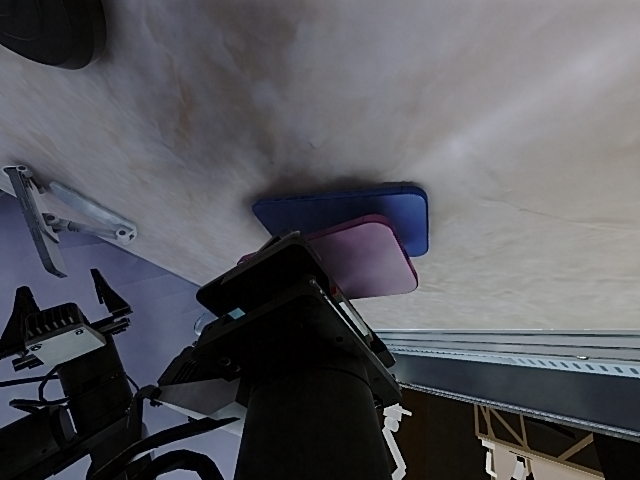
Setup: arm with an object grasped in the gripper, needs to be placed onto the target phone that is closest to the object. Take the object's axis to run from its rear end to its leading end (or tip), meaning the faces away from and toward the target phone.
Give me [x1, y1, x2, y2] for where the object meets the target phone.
[160, 110, 530, 480]
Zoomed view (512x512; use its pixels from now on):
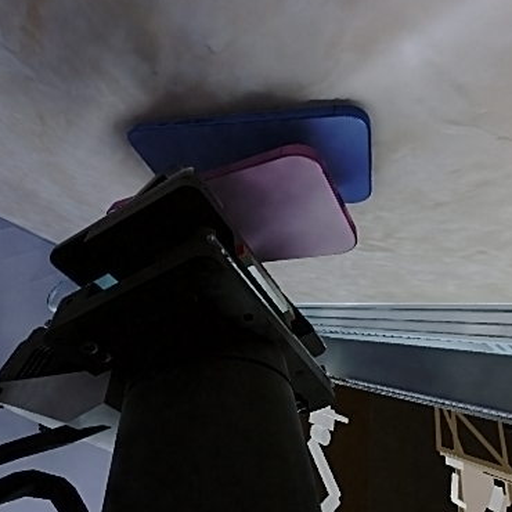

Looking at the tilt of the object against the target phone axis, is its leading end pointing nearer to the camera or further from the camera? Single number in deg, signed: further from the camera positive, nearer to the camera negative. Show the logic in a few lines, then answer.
If it were straight, the object would be seen about 65° from end-on
It's seen about 52° from end-on
Its rear end leans 65 - 52 = 13° nearer to the camera, so its leading end points further from the camera
=> 13

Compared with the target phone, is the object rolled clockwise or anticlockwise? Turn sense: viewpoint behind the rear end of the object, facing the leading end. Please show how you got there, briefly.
Across its leading end, its midline runs from [185, 177] to [246, 255]
Matched to the target phone, that would run from [198, 175] to [234, 255]
So it's rolled about 15° anticlockwise
=> anticlockwise

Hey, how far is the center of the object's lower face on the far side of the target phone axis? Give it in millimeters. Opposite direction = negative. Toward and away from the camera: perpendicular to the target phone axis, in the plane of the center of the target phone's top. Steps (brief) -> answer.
Leading end at [218, 220], target phone at [238, 166]
Gap along the axis ≈ 31.1 mm
Pushed straight on, it lands at [232, 180]
Its miss has a component of 14.7 px further from the camera
Scale that way ≈ 0.88 px/mm
Offset = 14.7 / 0.88 = 16.7 mm
=> 16.7

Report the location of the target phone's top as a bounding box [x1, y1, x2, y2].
[118, 112, 371, 206]

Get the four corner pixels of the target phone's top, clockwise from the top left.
[118, 130], [370, 112], [371, 206], [170, 195]

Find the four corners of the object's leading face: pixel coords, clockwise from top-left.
[105, 204], [313, 135], [363, 240], [167, 265]

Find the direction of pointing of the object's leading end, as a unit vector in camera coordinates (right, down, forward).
[0.27, -0.65, 0.71]
